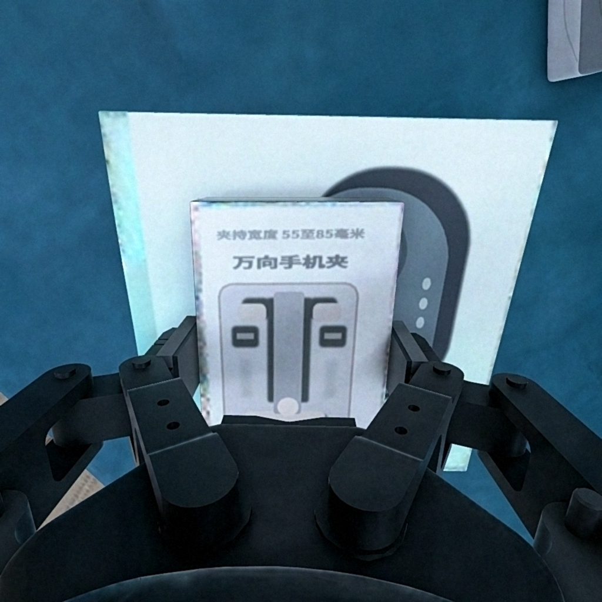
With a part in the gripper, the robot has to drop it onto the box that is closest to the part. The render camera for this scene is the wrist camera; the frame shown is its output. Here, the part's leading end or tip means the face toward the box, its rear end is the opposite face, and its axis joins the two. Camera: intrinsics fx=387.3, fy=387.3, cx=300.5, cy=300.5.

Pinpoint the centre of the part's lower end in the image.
(293, 333)

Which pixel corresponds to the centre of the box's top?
(318, 325)

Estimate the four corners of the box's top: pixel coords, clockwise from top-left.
(94, 108), (559, 119), (469, 472), (154, 464)

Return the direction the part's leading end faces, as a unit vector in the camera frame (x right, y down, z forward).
[0.01, -0.32, 0.95]

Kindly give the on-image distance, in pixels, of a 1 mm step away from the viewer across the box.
2.1

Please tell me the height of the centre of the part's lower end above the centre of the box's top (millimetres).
5.6 mm

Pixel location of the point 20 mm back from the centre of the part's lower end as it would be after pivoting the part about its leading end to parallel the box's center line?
(292, 358)

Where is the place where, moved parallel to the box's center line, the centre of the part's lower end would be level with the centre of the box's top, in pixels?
(294, 327)

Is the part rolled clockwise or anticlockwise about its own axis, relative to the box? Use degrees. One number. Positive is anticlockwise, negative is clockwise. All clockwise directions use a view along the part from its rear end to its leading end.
0

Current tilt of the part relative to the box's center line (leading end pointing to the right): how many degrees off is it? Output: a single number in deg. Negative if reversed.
0

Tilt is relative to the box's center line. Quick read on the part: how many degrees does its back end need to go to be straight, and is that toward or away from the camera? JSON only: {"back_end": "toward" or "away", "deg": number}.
{"back_end": "away", "deg": 4}

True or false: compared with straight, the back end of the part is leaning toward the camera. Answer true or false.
true

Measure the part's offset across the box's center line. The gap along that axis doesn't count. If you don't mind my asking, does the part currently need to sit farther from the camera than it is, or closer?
closer

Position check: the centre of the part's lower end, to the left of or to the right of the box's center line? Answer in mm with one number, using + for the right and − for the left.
-10.4

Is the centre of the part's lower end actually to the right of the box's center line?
no
